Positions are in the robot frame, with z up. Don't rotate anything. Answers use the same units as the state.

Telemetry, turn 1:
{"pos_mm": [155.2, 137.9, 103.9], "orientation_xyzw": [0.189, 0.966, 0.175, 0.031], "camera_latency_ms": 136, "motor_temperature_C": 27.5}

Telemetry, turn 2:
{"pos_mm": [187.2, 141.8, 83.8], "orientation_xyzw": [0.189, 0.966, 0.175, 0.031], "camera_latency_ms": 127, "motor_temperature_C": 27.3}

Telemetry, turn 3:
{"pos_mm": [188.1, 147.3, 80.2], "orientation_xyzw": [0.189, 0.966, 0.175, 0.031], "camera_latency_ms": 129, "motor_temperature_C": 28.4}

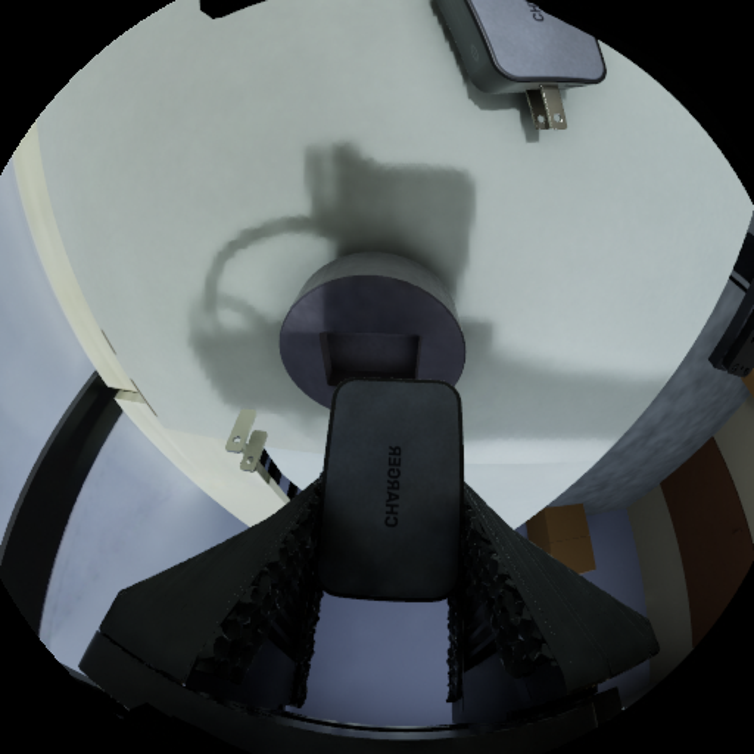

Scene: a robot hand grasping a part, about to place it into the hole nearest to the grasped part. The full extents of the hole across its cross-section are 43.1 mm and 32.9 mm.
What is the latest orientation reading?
[0.189, 0.966, 0.175, 0.031]
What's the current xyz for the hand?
[188.1, 147.3, 80.2]
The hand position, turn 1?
[155.2, 137.9, 103.9]
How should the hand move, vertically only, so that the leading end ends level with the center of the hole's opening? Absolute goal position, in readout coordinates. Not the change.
[188.1, 147.3, 53.0]
